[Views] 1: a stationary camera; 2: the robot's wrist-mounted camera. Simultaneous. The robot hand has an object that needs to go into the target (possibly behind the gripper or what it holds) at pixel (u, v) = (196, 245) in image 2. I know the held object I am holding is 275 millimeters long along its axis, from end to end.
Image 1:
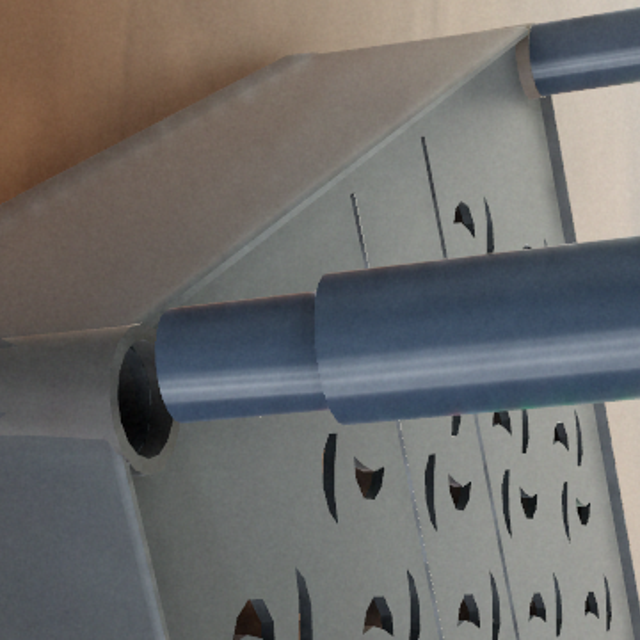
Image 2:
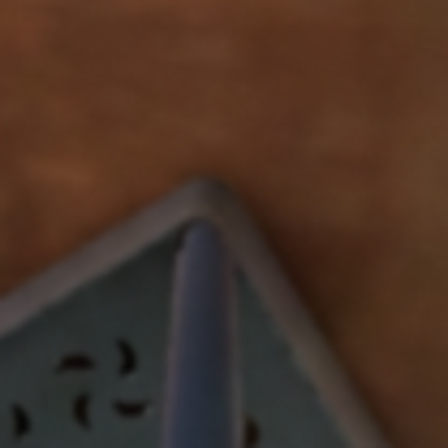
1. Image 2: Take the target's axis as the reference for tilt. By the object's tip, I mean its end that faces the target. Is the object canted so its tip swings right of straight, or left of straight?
Left

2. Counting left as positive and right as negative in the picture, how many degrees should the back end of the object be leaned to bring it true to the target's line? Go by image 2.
3°

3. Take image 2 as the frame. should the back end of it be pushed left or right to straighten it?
left

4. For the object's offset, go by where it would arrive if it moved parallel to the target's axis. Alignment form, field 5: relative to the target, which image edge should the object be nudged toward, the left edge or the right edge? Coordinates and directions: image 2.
Left edge

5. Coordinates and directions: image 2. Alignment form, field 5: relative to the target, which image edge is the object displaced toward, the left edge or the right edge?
Right edge

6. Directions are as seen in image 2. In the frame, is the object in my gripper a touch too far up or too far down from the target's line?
up

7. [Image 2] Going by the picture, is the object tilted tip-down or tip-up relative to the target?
tip-up
